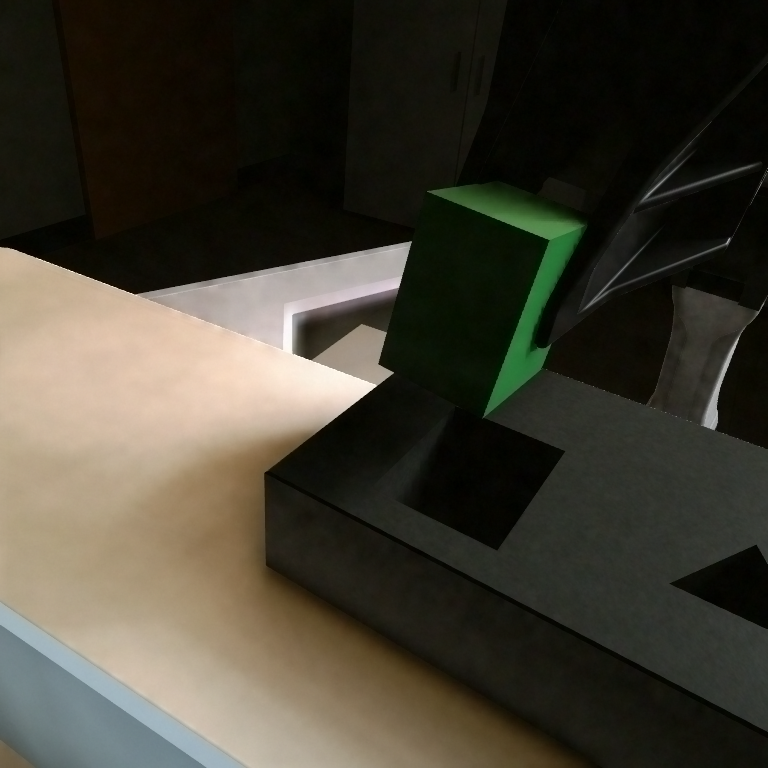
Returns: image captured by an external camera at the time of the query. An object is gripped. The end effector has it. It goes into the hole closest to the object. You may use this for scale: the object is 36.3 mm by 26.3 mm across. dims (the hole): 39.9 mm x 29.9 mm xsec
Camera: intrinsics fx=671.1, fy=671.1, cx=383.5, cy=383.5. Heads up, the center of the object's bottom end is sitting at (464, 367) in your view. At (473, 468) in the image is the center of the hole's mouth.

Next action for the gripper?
Tilt the object's top 8.2 deg left and 5.1 deg toward the camera, pivoting on its bottom. Shift the object 6.2 mm right and 15.4 mm toward the camera. Then push it straight in.
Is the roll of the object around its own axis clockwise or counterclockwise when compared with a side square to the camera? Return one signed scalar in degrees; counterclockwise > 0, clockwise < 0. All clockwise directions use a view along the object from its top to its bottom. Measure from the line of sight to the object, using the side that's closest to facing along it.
-18.1
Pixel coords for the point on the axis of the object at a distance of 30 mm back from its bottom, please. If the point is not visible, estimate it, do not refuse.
(506, 246)
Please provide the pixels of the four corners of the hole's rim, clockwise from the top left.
(370, 487), (455, 406), (565, 451), (497, 550)
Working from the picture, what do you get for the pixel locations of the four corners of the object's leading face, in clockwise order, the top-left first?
(377, 364), (450, 326), (541, 369), (482, 419)
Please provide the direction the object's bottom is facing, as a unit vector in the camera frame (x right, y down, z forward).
[-0.24, 0.85, 0.47]
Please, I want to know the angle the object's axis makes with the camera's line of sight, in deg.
65.1 deg
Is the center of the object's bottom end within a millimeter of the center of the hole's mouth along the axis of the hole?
no
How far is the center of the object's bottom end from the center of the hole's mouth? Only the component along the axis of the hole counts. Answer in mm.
17.0 mm
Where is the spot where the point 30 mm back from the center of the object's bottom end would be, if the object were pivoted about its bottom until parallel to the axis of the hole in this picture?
(485, 245)
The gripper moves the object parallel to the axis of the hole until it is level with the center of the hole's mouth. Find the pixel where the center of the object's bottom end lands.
(454, 425)
